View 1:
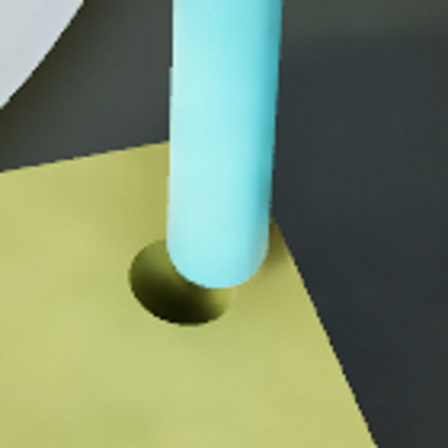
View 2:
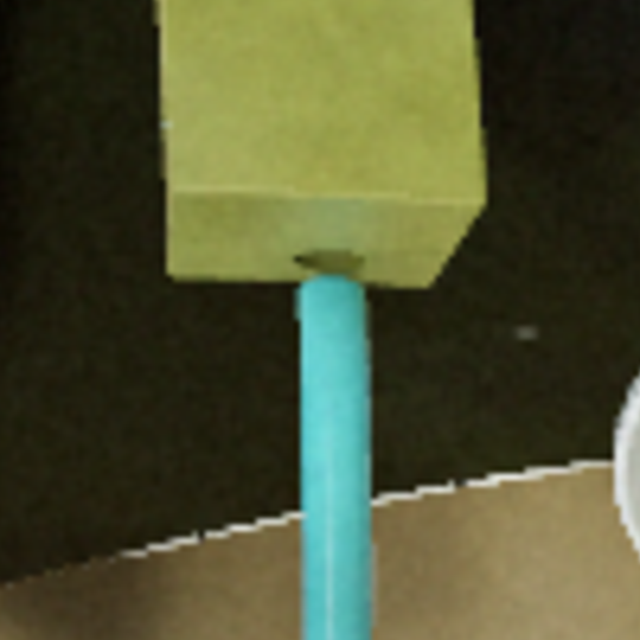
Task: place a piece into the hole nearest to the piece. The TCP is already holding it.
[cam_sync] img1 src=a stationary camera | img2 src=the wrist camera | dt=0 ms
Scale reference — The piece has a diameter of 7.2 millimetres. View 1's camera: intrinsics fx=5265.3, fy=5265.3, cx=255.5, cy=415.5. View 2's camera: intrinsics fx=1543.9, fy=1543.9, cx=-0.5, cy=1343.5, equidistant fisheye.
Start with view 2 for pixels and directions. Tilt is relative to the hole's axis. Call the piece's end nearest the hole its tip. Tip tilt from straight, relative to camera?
9° away from the camera.
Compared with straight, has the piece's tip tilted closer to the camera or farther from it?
Farther from the camera.
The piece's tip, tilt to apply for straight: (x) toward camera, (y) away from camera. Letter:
x
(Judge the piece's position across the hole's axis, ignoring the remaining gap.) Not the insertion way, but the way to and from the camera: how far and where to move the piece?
2 mm closer to the camera
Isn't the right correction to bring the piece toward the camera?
Yes
